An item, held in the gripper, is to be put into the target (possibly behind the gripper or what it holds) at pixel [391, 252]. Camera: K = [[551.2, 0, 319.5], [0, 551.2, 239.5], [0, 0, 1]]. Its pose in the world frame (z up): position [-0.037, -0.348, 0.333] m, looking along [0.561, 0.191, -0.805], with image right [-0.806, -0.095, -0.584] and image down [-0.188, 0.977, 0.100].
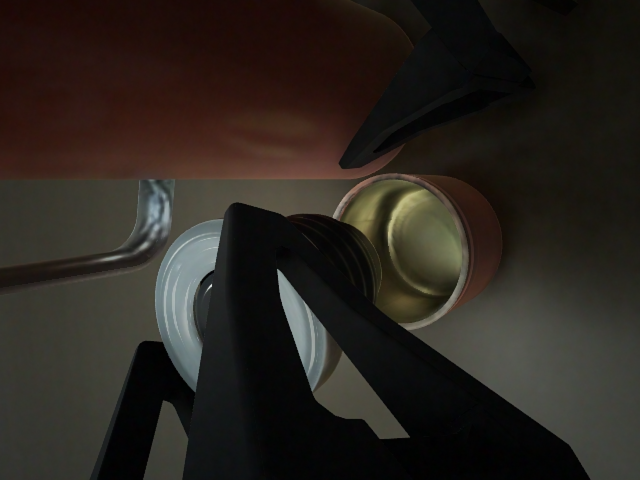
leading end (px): (337, 268)
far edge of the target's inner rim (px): (334, 267)
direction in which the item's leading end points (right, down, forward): [0.49, -0.20, 0.85]
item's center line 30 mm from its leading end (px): (288, 293)
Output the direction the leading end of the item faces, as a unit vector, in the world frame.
[0.12, -0.08, -0.99]
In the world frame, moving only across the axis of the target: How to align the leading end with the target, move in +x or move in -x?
+x
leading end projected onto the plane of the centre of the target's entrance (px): (403, 251)
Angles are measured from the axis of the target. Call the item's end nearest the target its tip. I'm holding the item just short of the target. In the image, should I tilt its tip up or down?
Down
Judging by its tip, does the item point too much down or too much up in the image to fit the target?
up
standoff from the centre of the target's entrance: 46.8 mm
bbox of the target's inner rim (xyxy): [332, 179, 461, 324]
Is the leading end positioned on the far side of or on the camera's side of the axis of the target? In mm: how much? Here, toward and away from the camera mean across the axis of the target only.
camera's side, 5.2 mm
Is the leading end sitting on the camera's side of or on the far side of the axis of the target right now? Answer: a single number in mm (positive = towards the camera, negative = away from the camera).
5.2
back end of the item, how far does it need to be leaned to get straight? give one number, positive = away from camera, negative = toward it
+4°
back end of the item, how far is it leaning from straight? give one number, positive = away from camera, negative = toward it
-4°
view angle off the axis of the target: 29°
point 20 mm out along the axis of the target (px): (366, 259)
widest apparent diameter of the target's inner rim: 146 px
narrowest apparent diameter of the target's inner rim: 128 px
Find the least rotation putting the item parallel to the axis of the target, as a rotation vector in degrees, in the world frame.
[4, 7, 0]
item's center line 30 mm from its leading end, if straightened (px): (279, 283)
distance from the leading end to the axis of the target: 5.2 mm
